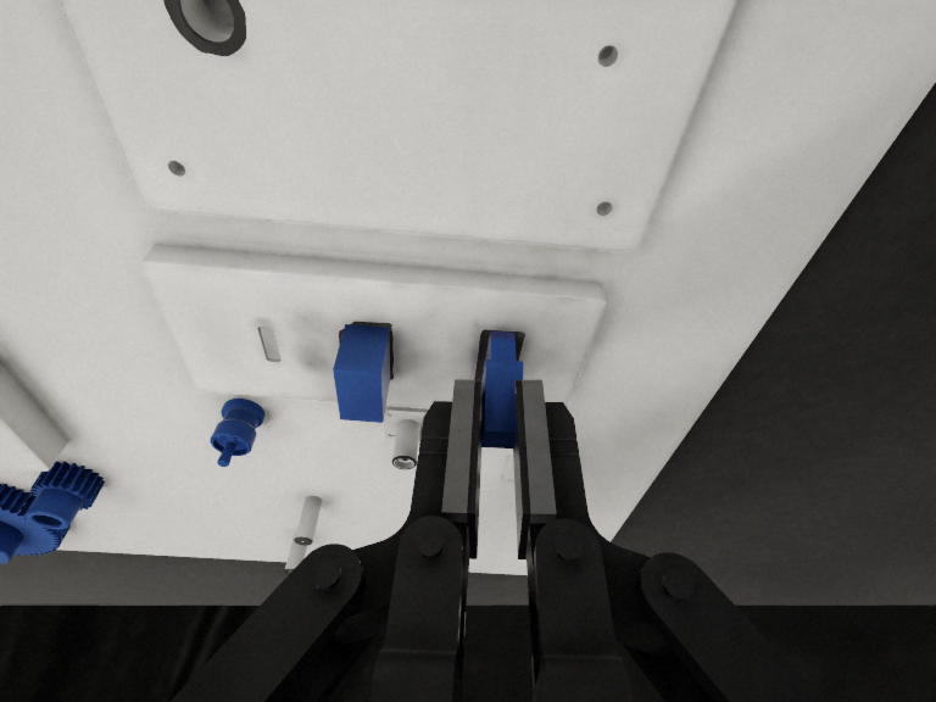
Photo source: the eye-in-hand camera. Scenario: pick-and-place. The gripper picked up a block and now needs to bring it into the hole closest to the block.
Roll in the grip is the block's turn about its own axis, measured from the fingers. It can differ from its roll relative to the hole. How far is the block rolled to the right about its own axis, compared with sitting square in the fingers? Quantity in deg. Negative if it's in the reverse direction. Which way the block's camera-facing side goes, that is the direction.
6

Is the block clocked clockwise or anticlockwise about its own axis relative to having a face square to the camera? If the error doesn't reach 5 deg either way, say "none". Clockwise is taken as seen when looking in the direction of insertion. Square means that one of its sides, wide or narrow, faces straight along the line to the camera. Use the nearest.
Clockwise

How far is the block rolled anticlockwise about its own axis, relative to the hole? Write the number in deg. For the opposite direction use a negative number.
1

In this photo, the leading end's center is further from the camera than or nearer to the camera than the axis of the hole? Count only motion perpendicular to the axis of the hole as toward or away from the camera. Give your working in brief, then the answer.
Leading end at [498, 351], hole at [497, 360]
Gap along the axis ≈ 1.7 mm
Pushed straight in, it lands at [498, 346]
Its miss has a component of 14.1 px nearer to the camera
Scale that way ≈ 2.42 px/mm
Offset = 14.1 / 2.42 = 5.8 mm
=> Nearer

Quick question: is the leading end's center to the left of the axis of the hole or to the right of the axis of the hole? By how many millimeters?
Right, 0.2 mm

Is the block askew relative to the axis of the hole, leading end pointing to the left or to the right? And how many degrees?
Right, 1 deg

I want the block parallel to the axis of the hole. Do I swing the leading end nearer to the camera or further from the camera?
Further

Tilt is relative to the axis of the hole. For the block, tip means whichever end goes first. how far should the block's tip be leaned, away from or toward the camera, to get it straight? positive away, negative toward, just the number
+10°
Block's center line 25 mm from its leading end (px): [499, 434]
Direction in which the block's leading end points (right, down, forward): [0.02, -0.83, 0.56]
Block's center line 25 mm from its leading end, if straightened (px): [500, 425]
